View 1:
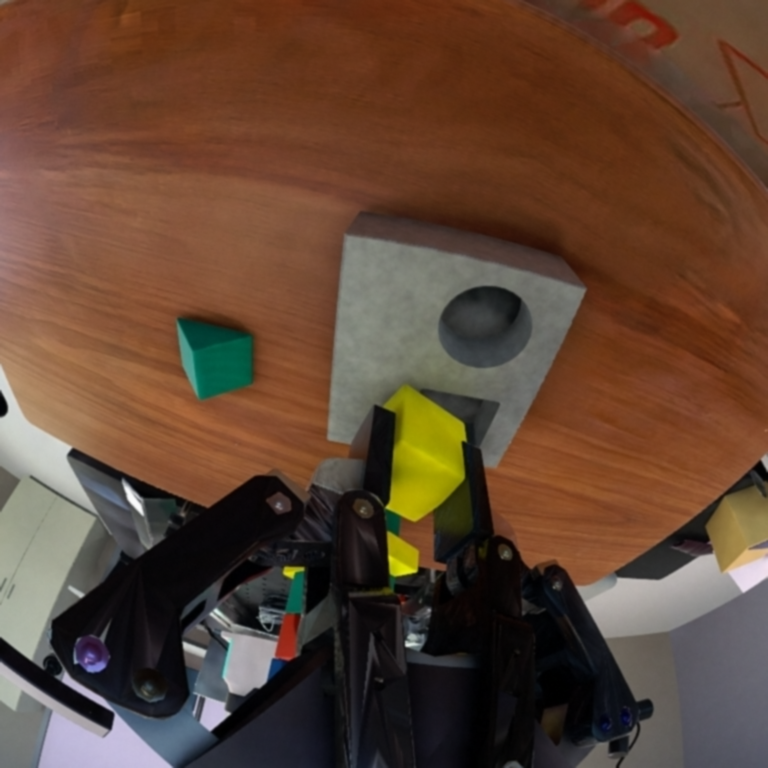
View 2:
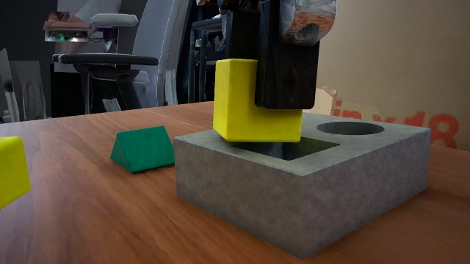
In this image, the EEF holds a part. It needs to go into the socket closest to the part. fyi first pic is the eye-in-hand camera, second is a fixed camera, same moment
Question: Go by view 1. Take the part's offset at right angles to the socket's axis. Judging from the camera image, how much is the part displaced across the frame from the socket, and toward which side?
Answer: 14.9 mm toward the left

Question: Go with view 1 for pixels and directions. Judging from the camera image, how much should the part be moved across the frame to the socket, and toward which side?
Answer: 14.9 mm toward the right

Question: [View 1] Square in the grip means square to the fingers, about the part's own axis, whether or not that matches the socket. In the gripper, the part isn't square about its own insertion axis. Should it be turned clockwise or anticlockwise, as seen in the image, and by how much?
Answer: anticlockwise, 10°

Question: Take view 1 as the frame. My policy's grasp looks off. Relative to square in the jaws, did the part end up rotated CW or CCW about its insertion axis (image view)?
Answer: CW

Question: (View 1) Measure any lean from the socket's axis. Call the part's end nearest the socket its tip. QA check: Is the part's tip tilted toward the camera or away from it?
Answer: The tip is tilted 6° away from the camera.

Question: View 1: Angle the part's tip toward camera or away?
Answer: toward

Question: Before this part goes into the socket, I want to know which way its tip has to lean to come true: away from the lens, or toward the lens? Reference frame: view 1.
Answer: Toward the lens

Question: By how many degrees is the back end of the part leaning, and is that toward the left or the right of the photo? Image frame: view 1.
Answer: 2°, toward the right.

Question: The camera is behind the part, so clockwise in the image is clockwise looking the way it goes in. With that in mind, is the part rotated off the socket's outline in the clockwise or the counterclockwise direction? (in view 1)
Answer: It's rotated off in the clockwise direction.
